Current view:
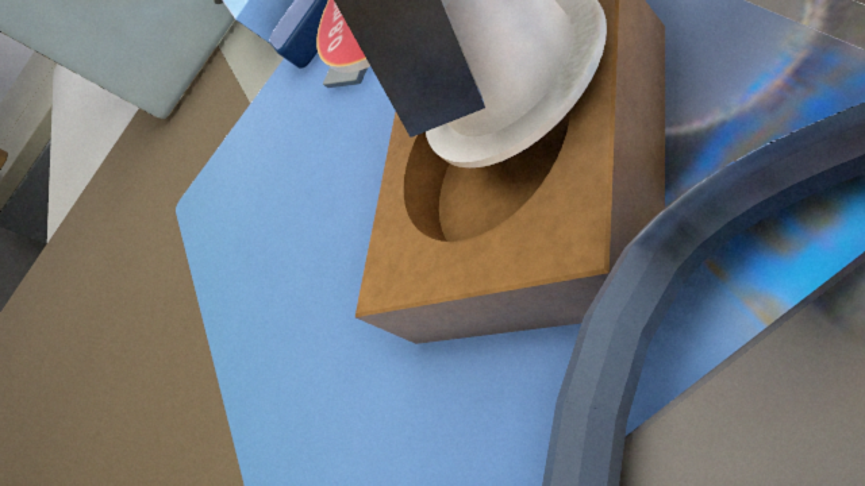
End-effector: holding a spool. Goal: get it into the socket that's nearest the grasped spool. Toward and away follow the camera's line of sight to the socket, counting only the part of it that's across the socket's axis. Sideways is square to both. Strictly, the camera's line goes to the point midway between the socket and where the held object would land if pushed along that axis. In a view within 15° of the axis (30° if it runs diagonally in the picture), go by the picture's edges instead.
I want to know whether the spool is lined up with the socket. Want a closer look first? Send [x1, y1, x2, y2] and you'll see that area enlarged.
[340, 0, 740, 400]
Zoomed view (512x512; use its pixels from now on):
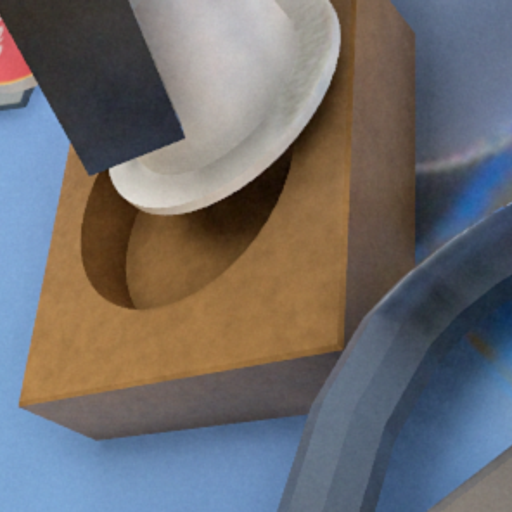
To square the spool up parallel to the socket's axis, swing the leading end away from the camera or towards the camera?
away
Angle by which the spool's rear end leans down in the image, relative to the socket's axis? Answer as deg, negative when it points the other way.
-2.7
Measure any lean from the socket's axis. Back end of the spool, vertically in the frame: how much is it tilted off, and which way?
2.7°, up
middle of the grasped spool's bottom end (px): (218, 97)
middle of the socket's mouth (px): (177, 185)
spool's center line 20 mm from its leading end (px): (148, 27)
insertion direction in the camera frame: [0.67, 0.39, 0.63]
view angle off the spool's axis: 56.9 deg
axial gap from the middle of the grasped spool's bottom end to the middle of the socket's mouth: 3.3 mm
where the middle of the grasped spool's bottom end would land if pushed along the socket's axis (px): (228, 107)
